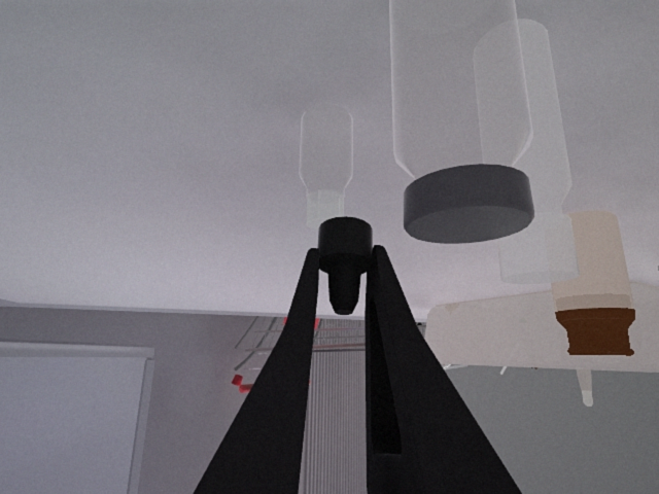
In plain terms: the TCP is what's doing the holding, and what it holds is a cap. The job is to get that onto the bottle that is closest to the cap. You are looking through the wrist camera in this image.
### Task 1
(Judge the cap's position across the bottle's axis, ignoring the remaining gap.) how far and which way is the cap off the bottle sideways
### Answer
7.1 mm right
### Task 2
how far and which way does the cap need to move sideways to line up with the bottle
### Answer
7.1 mm left
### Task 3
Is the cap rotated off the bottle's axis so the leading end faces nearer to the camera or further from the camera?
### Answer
Further
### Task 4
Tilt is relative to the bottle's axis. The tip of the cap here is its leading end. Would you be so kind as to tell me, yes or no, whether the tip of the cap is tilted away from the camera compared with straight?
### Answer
Yes
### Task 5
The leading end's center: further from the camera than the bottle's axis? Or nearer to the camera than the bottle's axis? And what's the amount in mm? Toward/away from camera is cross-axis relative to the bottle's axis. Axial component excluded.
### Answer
4.8 mm nearer
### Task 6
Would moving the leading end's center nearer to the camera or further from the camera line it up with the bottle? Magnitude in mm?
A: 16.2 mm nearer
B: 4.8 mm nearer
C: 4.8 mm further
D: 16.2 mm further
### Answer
C
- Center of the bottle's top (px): x=325, y=224
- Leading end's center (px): x=345, y=230
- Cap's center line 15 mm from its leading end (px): x=345, y=270
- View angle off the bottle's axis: 71.2°
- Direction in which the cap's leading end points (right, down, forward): [0.02, -0.89, 0.46]
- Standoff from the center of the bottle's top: 3.6 mm
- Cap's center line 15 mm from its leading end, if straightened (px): x=345, y=273
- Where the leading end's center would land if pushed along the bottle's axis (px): x=345, y=220
